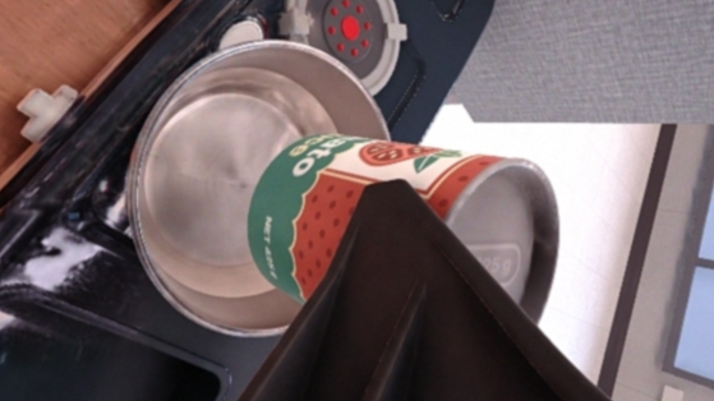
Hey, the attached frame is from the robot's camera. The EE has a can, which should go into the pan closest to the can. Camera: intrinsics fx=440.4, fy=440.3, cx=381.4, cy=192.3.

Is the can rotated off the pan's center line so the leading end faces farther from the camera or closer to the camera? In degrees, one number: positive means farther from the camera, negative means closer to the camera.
-1

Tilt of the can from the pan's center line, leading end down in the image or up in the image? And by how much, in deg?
3 degrees up

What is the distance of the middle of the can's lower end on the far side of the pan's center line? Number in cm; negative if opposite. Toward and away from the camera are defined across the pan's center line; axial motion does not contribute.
0.8

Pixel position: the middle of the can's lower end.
(322, 215)

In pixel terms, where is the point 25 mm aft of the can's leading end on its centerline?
(363, 230)

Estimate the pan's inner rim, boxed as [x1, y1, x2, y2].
[139, 47, 391, 329]

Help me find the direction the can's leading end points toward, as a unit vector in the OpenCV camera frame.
[-0.68, -0.18, 0.71]

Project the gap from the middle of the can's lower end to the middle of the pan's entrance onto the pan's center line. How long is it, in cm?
1.2 cm

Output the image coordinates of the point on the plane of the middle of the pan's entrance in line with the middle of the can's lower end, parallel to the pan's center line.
(305, 210)

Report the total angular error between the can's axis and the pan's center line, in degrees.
3

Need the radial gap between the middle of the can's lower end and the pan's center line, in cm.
1.0
